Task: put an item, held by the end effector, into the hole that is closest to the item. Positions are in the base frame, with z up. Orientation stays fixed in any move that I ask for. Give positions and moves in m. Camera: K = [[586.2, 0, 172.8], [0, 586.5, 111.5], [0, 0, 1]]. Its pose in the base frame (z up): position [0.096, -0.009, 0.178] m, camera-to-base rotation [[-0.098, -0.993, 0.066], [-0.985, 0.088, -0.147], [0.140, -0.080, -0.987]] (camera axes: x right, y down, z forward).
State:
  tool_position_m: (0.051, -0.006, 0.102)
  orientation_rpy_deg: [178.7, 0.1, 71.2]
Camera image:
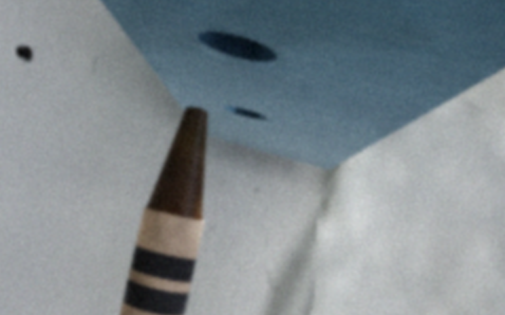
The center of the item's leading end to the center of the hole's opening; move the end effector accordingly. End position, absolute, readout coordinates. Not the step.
(0.057, -0.010, 0.110)

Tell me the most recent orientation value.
[178.7, 0.1, 71.2]

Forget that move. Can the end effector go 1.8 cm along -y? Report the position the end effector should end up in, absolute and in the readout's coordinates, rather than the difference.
(0.051, -0.024, 0.102)
